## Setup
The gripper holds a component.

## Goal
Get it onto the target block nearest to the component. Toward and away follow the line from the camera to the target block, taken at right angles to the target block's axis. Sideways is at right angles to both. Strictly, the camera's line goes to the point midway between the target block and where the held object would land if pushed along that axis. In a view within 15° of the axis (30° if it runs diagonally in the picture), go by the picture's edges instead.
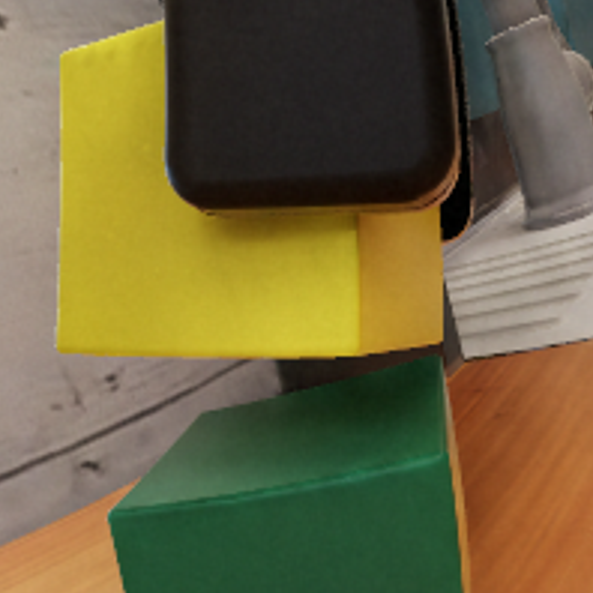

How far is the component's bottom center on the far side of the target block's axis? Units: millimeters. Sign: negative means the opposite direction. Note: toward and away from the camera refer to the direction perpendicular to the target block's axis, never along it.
+1.0
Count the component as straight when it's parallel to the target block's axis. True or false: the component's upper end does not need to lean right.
true
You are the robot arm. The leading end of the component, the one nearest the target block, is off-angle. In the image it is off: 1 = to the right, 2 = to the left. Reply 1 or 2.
2
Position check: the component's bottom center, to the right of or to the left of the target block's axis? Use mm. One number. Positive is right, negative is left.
-1.4
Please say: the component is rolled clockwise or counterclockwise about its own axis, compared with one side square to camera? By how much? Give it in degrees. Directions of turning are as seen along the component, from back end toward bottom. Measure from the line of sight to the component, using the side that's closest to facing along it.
clockwise, 26°
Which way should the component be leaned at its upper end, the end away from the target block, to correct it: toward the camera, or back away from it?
Toward the camera
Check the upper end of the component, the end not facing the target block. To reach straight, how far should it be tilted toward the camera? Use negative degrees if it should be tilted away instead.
10°
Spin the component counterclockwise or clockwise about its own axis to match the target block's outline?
counterclockwise
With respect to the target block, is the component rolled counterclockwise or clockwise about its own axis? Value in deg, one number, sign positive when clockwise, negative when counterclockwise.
+13
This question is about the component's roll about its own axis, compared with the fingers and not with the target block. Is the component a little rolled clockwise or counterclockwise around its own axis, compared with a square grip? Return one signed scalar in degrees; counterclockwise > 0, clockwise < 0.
-9
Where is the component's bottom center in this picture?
[265, 352]
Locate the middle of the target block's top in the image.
[296, 429]
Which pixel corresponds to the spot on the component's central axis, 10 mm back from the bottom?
[265, 247]
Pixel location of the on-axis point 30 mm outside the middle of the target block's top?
[214, 124]
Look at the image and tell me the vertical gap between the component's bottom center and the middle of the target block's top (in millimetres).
7.9 mm
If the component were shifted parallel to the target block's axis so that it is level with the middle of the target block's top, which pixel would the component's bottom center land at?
[282, 430]
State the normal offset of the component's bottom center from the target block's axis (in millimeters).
1.7 mm
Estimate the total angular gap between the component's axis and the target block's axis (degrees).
18°
